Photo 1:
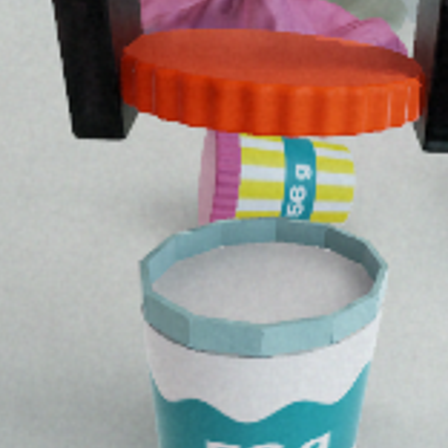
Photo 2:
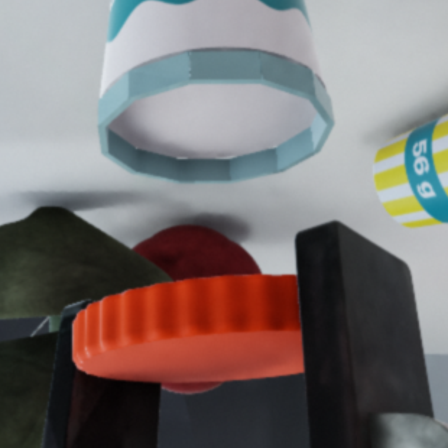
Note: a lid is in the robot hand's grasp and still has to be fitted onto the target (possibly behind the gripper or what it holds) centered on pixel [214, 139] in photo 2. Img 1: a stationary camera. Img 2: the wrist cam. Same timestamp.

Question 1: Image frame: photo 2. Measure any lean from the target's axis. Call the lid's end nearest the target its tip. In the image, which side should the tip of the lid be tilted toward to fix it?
Right
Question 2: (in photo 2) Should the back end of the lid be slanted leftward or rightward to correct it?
It should be slanted leftward.
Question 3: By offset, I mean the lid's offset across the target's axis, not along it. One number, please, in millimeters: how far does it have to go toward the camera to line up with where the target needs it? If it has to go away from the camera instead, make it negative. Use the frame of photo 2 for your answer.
+1.0 mm
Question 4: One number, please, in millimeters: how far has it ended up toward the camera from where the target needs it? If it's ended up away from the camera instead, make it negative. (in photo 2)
-1.0 mm
